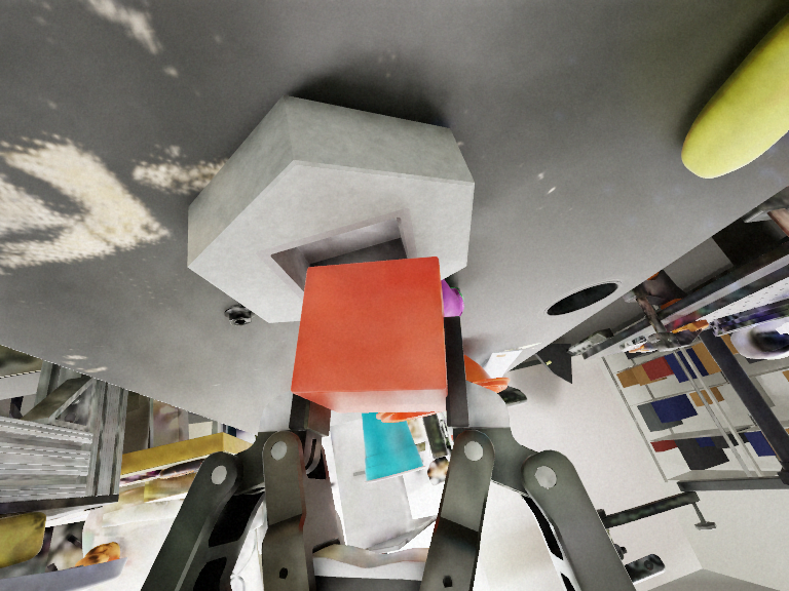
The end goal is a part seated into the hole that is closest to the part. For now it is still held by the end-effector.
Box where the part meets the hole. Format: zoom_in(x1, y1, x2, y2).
zoom_in(210, 130, 570, 490)
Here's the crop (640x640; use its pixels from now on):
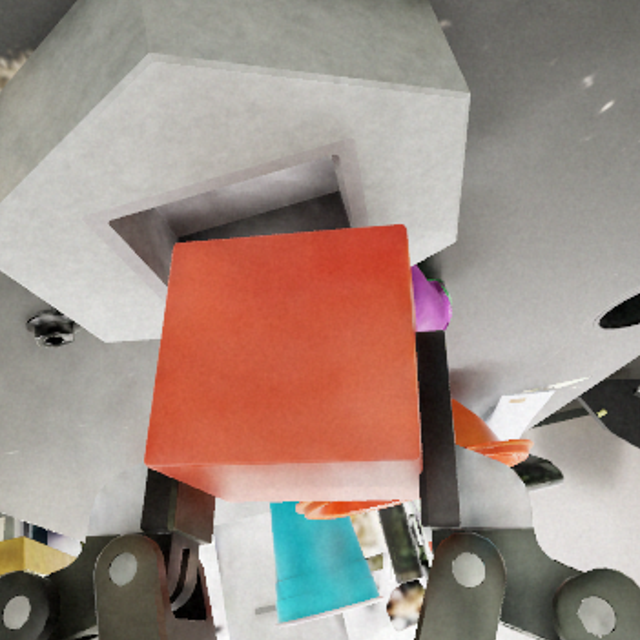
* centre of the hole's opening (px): [252, 244]
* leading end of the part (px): [308, 284]
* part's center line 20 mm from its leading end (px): [306, 368]
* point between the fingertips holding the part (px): [310, 347]
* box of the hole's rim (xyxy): [105, 153, 361, 310]
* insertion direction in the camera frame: [-0.24, -0.88, 0.42]
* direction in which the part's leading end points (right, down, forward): [0.01, -0.90, 0.44]
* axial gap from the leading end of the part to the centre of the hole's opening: 1.4 cm
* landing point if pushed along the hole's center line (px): [295, 234]
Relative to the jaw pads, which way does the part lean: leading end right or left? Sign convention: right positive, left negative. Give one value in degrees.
0
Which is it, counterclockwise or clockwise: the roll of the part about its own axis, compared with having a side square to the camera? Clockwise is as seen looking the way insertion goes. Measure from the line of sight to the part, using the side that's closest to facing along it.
counterclockwise
